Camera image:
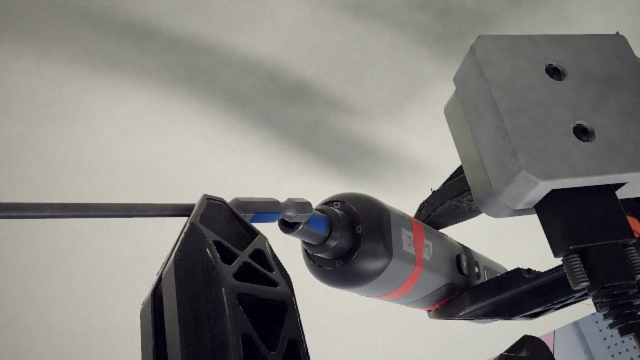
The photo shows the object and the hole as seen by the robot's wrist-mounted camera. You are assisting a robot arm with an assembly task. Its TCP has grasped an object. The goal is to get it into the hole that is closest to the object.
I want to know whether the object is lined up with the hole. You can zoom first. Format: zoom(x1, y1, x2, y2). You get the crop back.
zoom(220, 120, 360, 260)
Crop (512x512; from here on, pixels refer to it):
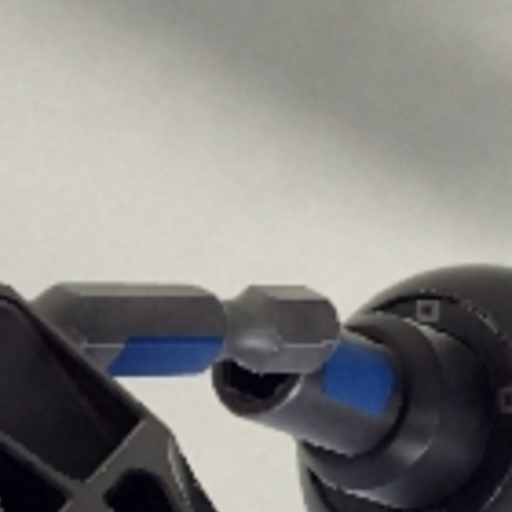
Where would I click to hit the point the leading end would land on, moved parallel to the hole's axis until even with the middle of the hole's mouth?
[343, 339]
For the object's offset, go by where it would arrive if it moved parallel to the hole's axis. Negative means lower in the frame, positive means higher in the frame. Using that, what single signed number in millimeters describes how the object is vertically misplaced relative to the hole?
+4.2 mm
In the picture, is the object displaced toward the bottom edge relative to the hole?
No
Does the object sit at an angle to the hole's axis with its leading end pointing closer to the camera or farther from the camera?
closer
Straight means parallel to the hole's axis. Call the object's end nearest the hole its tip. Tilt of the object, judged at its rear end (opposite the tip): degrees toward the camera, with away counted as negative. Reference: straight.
-9°
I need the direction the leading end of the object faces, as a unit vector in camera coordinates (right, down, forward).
[0.73, 0.03, 0.68]
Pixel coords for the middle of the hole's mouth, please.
[257, 359]
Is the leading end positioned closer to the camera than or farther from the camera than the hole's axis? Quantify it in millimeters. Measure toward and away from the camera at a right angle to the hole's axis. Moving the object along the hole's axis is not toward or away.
closer, 7.6 mm
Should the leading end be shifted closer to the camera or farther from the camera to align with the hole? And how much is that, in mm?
farther, 7.6 mm
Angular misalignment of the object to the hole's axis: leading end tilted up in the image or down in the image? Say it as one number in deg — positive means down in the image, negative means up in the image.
-17
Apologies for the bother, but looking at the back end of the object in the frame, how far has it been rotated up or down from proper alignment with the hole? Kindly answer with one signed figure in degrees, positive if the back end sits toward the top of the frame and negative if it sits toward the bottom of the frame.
-17°
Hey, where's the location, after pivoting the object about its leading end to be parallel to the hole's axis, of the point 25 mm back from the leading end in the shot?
[126, 248]
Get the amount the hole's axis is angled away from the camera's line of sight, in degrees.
38 degrees
